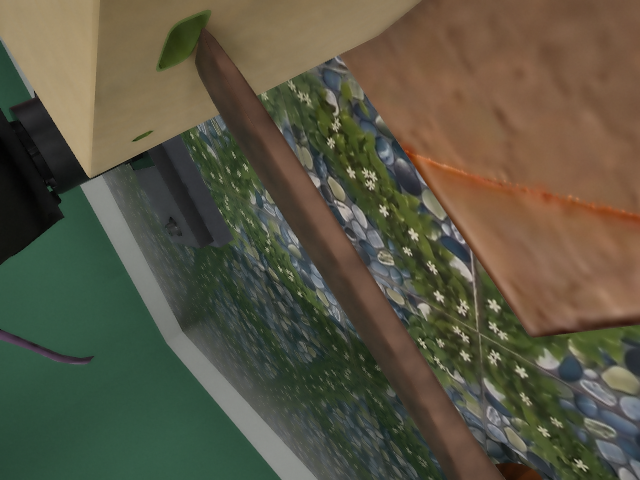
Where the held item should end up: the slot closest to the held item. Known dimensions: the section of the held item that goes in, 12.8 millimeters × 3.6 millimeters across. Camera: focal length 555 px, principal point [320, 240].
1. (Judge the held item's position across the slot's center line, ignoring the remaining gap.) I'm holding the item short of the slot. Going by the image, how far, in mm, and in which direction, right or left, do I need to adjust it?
1.6 mm, left

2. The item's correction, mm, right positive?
-1.6 mm

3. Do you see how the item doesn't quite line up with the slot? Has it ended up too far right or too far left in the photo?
It's ended up too far right.

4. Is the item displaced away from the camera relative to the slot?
Yes

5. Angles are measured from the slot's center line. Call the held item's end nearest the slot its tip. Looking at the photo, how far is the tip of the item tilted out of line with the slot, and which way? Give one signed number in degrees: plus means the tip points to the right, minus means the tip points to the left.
-3.2°

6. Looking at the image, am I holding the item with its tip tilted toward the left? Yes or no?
Yes

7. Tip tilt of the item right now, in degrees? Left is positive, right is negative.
+3.2°
